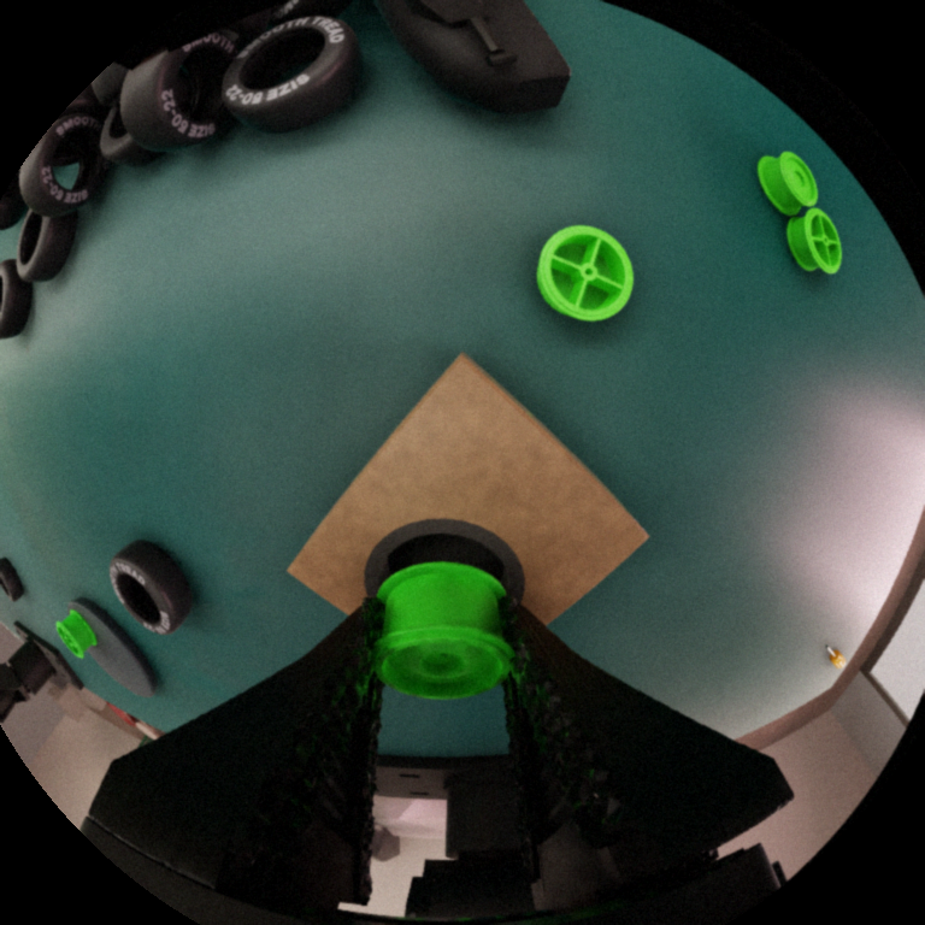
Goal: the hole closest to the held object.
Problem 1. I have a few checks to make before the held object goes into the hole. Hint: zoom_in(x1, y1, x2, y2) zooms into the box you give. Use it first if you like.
zoom_in(320, 500, 570, 750)
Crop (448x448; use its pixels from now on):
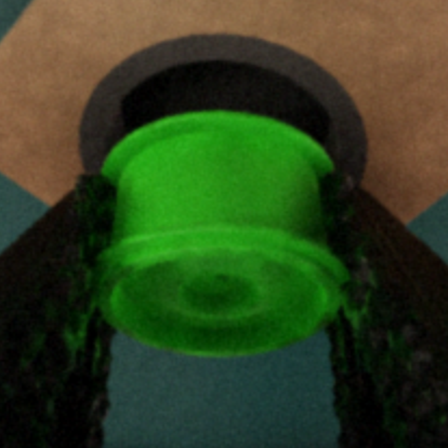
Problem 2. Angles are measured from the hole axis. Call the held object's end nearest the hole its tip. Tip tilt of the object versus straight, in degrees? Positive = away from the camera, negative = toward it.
-10.4°
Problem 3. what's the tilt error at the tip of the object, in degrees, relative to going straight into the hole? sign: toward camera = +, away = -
+10.4°
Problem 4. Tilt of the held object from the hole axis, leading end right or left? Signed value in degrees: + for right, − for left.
-4.0
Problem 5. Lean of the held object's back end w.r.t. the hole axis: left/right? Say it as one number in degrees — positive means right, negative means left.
+4.0
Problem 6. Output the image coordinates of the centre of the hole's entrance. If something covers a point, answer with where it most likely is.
(221, 160)
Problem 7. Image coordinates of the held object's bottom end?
(218, 183)
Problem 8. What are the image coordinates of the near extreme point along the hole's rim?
(230, 60)
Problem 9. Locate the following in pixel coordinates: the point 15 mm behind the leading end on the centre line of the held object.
(218, 267)
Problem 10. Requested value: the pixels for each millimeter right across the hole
6.5
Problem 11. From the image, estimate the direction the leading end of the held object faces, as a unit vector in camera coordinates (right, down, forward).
[-0.05, -0.49, 0.87]
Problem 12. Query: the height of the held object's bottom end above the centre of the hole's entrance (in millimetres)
4.5
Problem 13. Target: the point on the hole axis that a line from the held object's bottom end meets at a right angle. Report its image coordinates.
(220, 179)
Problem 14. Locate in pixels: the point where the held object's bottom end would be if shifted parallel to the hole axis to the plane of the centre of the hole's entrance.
(219, 165)
